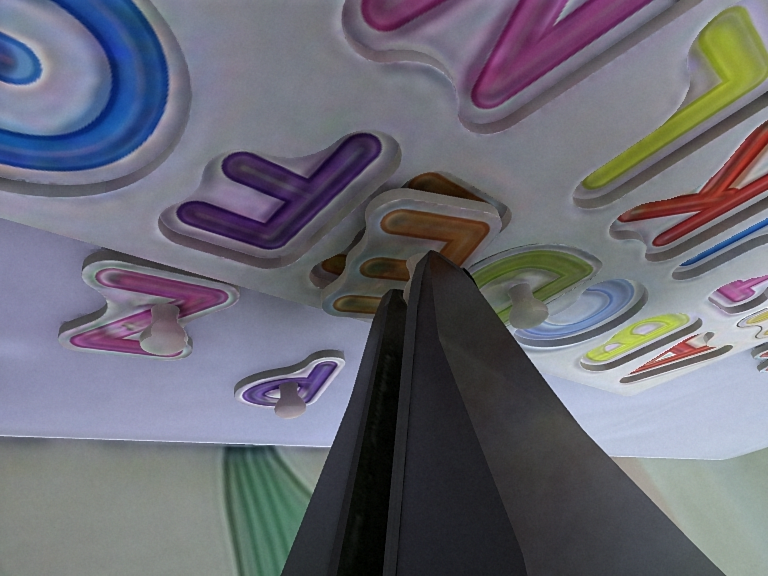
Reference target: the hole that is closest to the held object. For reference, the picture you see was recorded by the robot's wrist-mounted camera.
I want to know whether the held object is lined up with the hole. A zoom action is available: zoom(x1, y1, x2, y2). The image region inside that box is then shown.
zoom(270, 0, 680, 410)
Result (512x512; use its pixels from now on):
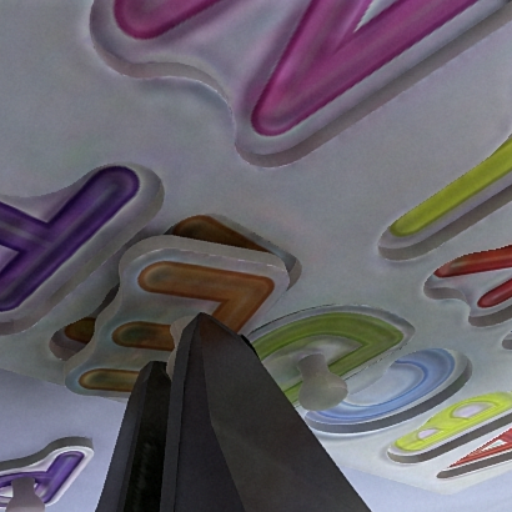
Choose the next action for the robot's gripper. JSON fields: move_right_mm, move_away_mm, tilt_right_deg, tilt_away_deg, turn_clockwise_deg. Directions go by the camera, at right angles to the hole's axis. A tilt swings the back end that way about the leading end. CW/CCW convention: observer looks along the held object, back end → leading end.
{"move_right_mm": 1.7, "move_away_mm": -0.3, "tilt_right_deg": 0, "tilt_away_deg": 0, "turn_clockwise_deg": 18}
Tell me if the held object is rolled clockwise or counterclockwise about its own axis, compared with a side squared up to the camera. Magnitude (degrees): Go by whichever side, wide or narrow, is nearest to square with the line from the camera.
clockwise, 32°
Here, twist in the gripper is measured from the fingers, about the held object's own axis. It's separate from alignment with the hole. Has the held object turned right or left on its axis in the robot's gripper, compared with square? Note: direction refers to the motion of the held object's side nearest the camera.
left
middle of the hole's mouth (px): [172, 311]
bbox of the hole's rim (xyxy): [51, 217, 300, 381]
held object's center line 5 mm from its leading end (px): [171, 346]
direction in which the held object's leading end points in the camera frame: [-0.17, -0.83, 0.53]
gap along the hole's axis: 2.3 mm
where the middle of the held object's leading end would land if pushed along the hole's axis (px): [163, 315]
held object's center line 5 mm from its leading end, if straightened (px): [171, 346]
